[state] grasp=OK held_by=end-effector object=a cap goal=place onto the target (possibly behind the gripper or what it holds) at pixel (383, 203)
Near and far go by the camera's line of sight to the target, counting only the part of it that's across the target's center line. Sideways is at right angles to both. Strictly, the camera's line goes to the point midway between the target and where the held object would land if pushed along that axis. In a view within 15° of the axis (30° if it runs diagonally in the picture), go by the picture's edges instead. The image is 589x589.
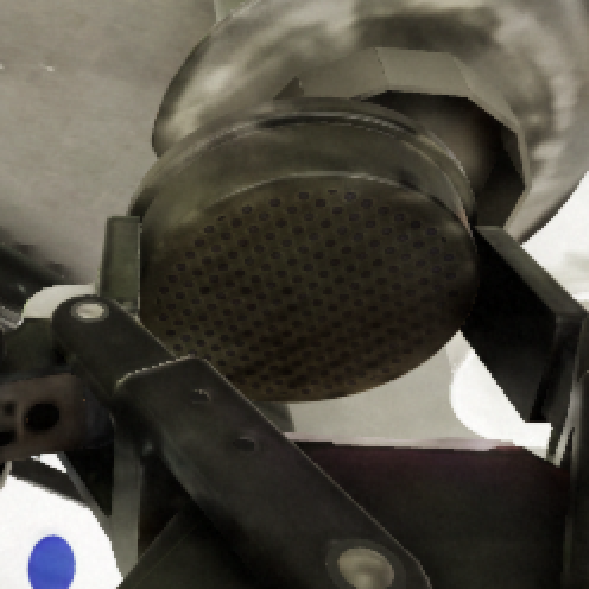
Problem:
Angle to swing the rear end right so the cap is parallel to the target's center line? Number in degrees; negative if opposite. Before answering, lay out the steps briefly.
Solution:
Leading end at (293, 241)
10 mm back along its center line: (299, 274)
If it were straight, that would be at (299, 274)
The difference has a component of 0.0 px left
At about 4.91 px/mm, that's 0.0 / 4.91 = 0.0 mm
Its rear end leans asin(0.0 / 10) = 0° that way
Final answer: 0

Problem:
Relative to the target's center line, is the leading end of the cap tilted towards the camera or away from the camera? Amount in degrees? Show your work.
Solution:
If it were straight, the cap would be seen about 45° from end-on
It's seen about 45° from end-on
Its rear end leans 45 - 45 = 0°
Final answer: 0°

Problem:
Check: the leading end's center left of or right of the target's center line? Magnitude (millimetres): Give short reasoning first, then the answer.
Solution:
Leading end at (293, 241), target at (383, 203)
Gap along the axis ≈ 10.2 mm
Pushed straight on, it lands at (287, 210)
Its miss has a component of 94.8 px left
Scale that way ≈ 4.59 px/mm
Offset = 94.8 / 4.59 = 20.7 mm
Final answer: left, 20.7 mm

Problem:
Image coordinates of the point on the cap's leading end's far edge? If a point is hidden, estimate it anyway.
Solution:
(326, 344)

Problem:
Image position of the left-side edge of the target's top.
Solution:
(245, 237)

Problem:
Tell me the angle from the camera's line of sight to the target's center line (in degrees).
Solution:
44°

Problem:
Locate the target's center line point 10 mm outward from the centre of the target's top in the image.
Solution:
(393, 234)

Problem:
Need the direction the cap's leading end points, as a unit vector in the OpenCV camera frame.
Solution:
[0.02, -0.67, 0.74]

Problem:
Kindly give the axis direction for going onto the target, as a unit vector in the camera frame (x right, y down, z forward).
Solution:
[0.02, -0.67, 0.74]
